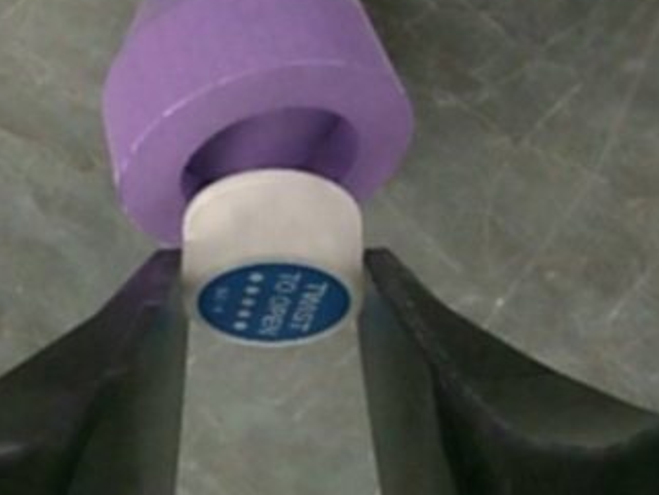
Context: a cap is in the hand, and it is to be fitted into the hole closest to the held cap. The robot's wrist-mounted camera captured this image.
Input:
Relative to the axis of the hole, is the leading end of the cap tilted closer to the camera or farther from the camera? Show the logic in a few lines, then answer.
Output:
Leading end at [272, 225]
10 mm back along its center line: [273, 274]
If it were straight, that would be at [288, 275]
The difference has a component of 3.2 px closer to the camera
At about 2.74 px/mm, that's 3.2 / 2.74 = 1.2 mm
Its tail end leans asin(1.2 / 10) = 7° that way, so its leading end points farther from the camera
So: farther

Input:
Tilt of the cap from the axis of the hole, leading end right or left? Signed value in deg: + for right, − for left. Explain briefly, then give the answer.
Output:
Leading end at [272, 225]
10 mm back along its center line: [273, 274]
If it were straight, that would be at [288, 275]
The difference has a component of 14.1 px left
At about 6.02 px/mm, that's 14.1 / 6.02 = 2.3 mm
Its tail end leans asin(2.3 / 10) = 13° that way, so its leading end points right
So: +13

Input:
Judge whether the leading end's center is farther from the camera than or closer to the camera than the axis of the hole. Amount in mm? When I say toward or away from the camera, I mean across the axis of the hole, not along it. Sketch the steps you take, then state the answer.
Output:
Leading end at [272, 225], hole at [271, 168]
Gap along the axis ≈ 8.7 mm
Pushed straight in, it lands at [259, 185]
Its miss has a component of 12.1 px farther from the camera
Scale that way ≈ 3.07 px/mm
Offset = 12.1 / 3.07 = 3.9 mm
So: 3.9 mm farther
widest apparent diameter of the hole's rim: 186 px
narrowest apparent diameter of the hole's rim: 103 px
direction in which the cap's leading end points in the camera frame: [-0.02, -0.72, 0.69]
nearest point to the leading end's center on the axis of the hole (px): [284, 208]
